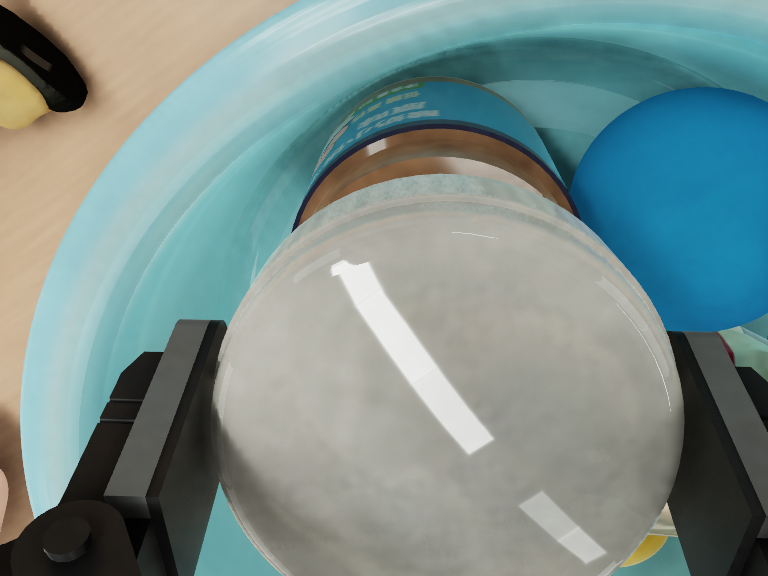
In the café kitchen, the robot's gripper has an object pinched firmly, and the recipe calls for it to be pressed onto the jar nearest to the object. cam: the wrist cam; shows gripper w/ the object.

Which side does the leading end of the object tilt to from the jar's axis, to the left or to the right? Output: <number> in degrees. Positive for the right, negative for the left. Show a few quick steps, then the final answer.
Leading end at (439, 378)
20 mm back along its center line: (444, 439)
If it were straight, that would be at (442, 454)
The difference has a component of 2.1 px to the right
At about 6.9 px/mm, that's 2.1 / 6.9 = 0.3 mm
Its rear end leans asin(0.3 / 20) = 1° that way, so its leading end points to the left
Answer: -1
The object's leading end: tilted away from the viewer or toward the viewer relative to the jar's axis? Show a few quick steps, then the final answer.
If it were straight, the object would be seen about 33° from end-on
It's seen about 26° from end-on
Its rear end leans 33 - 26 = 7° toward the viewer, so its leading end points away from the viewer
Answer: Away
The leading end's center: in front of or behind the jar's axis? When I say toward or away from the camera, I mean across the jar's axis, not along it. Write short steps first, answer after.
Leading end at (439, 378), jar at (437, 297)
Gap along the axis ≈ 37.1 mm
Pushed straight on, it lands at (435, 282)
Its miss has a component of 14.9 px toward the viewer
Scale that way ≈ 4.19 px/mm
Offset = 14.9 / 4.19 = 3.6 mm
Answer: In front
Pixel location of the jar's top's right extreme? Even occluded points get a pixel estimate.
(585, 290)
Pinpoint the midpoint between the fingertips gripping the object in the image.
(441, 366)
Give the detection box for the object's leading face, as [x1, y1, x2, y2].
[233, 173, 648, 550]
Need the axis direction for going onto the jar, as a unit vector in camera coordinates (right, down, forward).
[0.04, -0.45, 0.89]
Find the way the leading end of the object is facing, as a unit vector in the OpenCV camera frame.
[0.03, -0.33, 0.94]
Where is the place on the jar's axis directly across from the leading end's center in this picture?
(441, 396)
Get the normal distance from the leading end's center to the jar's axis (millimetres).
3.6 mm
